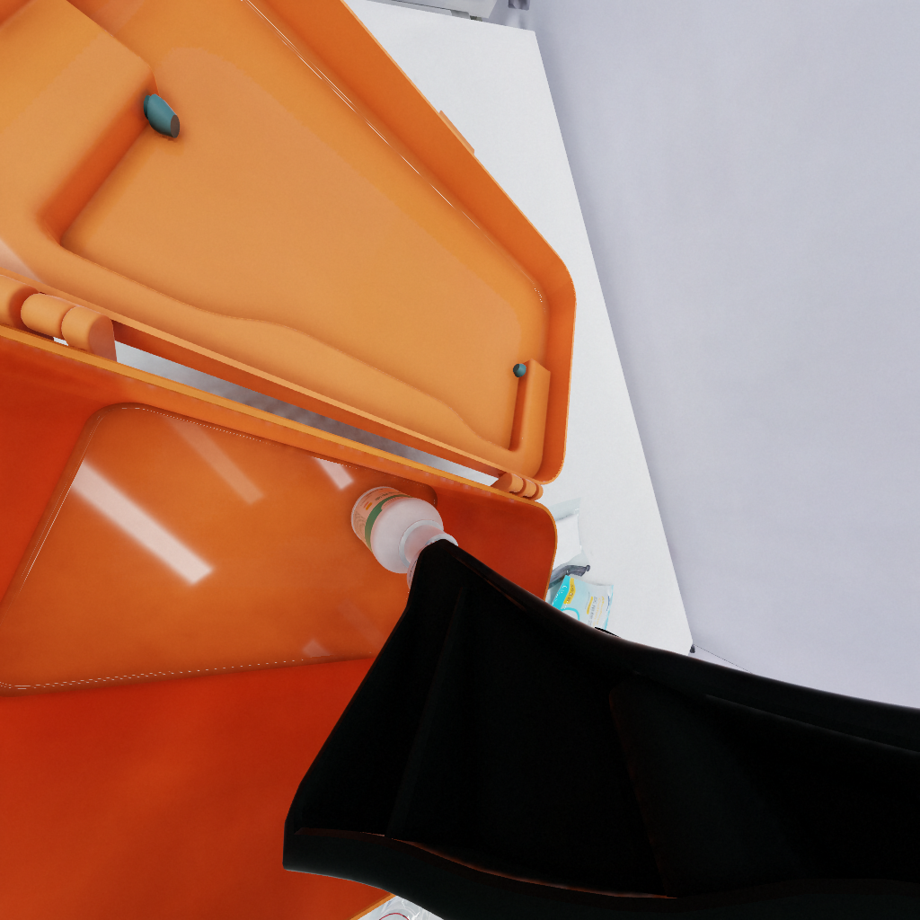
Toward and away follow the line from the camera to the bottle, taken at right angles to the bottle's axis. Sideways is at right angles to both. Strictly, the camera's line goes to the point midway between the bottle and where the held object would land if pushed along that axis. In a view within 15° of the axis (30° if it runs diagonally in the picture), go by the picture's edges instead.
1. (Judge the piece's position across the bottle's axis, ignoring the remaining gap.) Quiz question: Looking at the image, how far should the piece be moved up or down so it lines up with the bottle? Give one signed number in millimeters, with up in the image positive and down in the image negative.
+6 mm
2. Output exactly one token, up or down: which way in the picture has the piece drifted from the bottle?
down
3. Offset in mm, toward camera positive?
2 mm
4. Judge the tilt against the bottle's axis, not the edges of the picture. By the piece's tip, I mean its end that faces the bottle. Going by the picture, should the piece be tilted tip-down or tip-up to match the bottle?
tip-down
